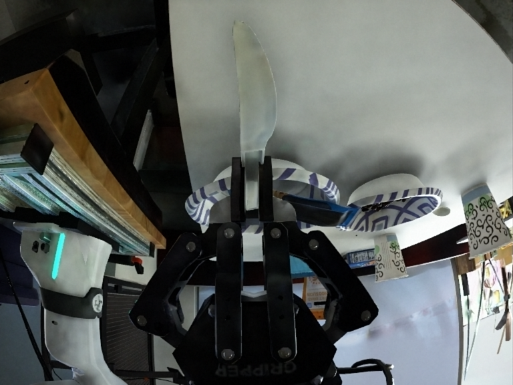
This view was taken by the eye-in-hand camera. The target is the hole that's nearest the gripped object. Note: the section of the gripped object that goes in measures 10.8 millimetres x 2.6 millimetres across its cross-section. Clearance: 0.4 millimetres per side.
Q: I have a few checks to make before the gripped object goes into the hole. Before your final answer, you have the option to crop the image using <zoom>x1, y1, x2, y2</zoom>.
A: <zoom>210, 150, 310, 250</zoom>
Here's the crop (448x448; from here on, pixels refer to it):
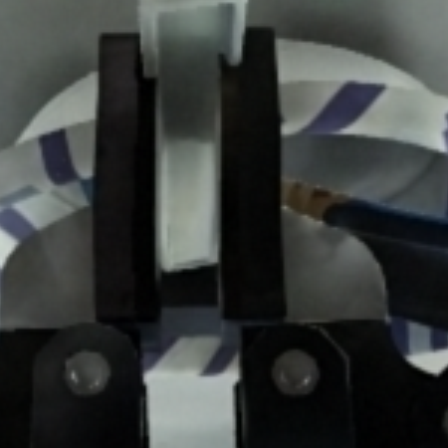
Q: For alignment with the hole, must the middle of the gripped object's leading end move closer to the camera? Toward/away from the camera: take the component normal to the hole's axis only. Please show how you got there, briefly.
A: Leading end at x=190, y=262, hole at x=189, y=266
Gap along the axis ≈ 5.9 mm
Pushed straight in, it lands at x=191, y=274
Its miss has a component of 8.0 px closer to the camera
Scale that way ≈ 5.1 px/mm
Offset = 8.0 / 5.1 = 1.6 mm
Final answer: No
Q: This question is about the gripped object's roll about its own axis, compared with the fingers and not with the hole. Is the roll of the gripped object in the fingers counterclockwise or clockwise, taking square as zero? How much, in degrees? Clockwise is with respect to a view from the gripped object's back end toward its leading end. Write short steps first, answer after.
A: Across its leading end, its midline runs from x=161, y=267 to x=219, y=257
Square in the fingers, that would run from x=160, y=262 to x=220, y=262
So it's rolled about 9° counterclockwise
Final answer: Counterclockwise, 9°
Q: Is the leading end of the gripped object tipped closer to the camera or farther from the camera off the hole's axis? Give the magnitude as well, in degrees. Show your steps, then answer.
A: Leading end at x=190, y=262
50 mm back along its center line: x=189, y=111
If it were straight, that would be at x=186, y=122
The difference has a component of 11.2 px farther from the camera
At about 6.51 px/mm, that's 11.2 / 6.51 = 1.7 mm
Its back end leans asin(1.7 / 50) = 2° that way, so its leading end points closer to the camera
Final answer: Closer, 2°
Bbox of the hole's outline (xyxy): [158, 257, 221, 275]
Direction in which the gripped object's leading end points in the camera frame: [-0.01, 0.46, 0.89]
